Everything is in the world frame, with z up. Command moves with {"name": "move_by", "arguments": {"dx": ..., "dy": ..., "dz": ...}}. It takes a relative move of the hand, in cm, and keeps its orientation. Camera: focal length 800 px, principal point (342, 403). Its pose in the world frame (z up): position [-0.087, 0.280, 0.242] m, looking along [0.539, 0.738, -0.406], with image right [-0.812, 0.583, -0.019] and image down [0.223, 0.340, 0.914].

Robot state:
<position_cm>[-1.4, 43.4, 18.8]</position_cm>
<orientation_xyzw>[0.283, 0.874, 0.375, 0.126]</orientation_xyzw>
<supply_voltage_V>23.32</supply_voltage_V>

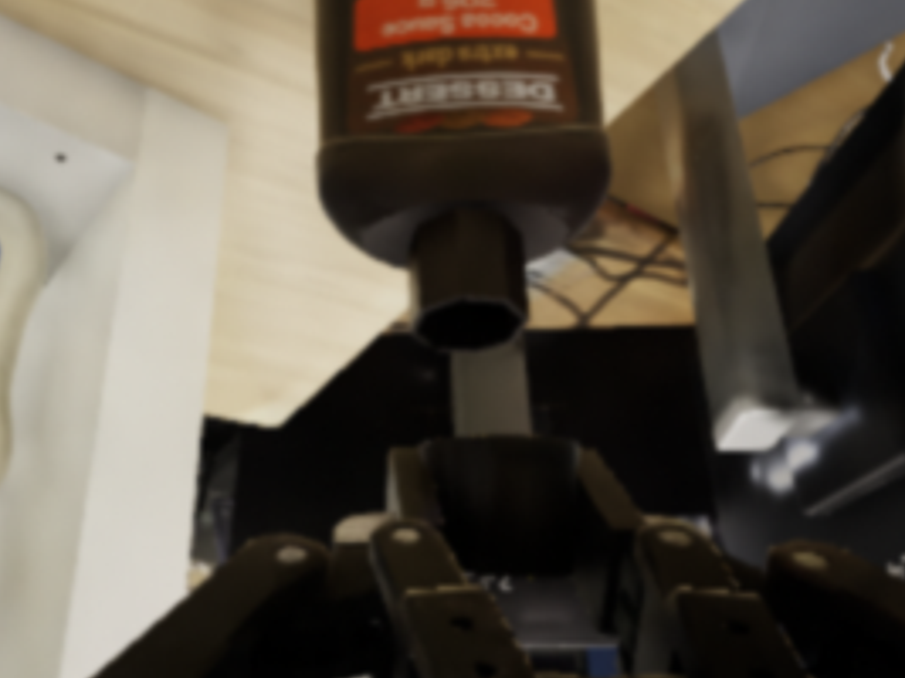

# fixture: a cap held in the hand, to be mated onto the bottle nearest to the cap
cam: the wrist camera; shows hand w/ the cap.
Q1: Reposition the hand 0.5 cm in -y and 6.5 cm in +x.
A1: {"name": "move_by", "arguments": {"dx": 6.5, "dy": -0.5, "dz": 0.0}}
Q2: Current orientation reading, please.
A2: [0.283, 0.874, 0.375, 0.126]
